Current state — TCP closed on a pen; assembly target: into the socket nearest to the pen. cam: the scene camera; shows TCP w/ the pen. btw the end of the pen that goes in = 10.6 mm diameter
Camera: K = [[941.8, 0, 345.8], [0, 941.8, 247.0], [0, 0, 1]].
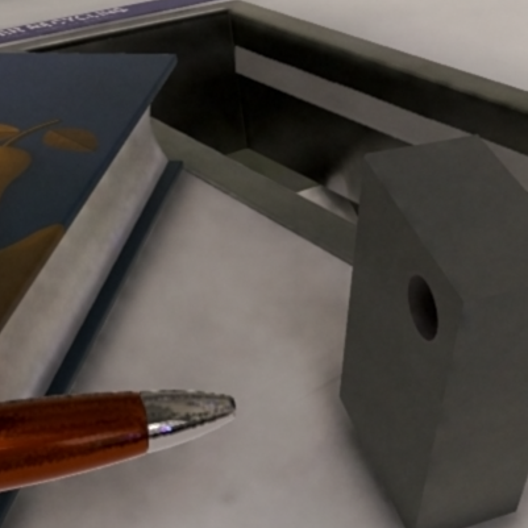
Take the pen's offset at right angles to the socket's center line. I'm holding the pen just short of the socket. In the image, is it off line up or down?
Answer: down
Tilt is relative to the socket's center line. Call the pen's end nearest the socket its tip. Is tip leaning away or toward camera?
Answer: away
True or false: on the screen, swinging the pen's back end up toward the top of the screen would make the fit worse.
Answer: True
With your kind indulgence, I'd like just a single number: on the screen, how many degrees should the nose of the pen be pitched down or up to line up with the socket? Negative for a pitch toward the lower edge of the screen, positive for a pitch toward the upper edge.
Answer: +5°
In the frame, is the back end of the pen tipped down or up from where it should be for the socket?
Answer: up
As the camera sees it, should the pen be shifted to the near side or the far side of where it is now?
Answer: the near side
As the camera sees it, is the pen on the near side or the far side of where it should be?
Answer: the far side
